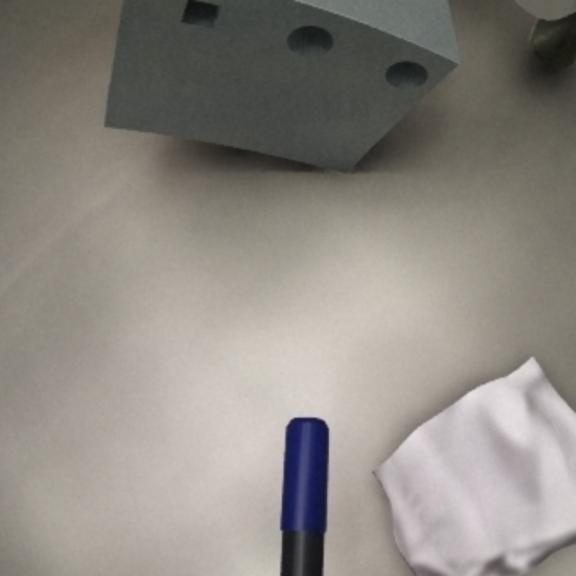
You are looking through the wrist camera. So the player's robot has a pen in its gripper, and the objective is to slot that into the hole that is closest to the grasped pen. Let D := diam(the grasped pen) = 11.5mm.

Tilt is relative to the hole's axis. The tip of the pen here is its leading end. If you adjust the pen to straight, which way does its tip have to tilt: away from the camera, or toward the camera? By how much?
Toward the camera, 7 degrees

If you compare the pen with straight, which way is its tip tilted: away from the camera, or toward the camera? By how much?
Away from the camera, 7 degrees

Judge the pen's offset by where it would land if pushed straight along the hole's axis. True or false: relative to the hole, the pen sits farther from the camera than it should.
True

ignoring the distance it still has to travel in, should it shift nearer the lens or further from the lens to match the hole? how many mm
nearer the lens, 7 mm

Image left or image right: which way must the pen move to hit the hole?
Image left

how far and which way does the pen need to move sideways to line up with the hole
2 mm left
